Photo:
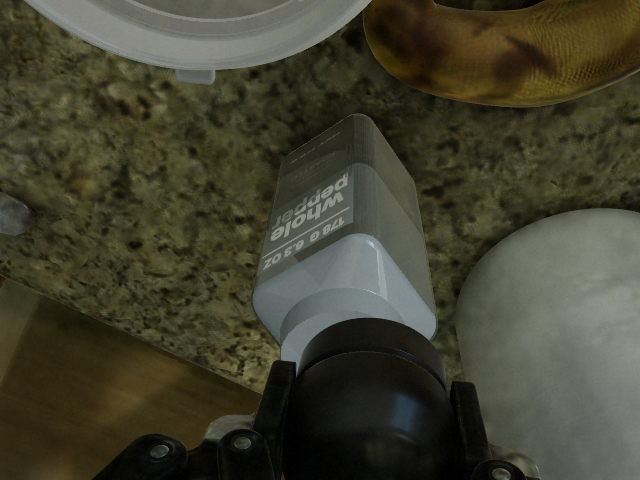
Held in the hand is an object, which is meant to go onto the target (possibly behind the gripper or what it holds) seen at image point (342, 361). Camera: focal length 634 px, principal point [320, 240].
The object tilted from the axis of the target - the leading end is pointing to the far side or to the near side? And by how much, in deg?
0°

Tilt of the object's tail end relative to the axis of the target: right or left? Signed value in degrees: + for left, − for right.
3

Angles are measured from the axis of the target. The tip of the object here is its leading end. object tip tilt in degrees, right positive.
3

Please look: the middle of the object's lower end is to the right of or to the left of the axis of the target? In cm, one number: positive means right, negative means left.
0.93

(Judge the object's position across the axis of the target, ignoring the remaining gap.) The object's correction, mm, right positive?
-9.3 mm

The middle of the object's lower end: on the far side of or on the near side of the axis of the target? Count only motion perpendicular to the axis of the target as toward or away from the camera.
far side

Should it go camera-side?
Yes.
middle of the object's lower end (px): [371, 374]
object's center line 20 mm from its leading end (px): [369, 421]
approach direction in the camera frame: [0.04, -0.53, 0.85]
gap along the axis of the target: 0.44 cm
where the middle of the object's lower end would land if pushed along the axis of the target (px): [371, 364]
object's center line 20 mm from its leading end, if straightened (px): [373, 422]
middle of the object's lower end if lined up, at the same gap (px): [342, 370]
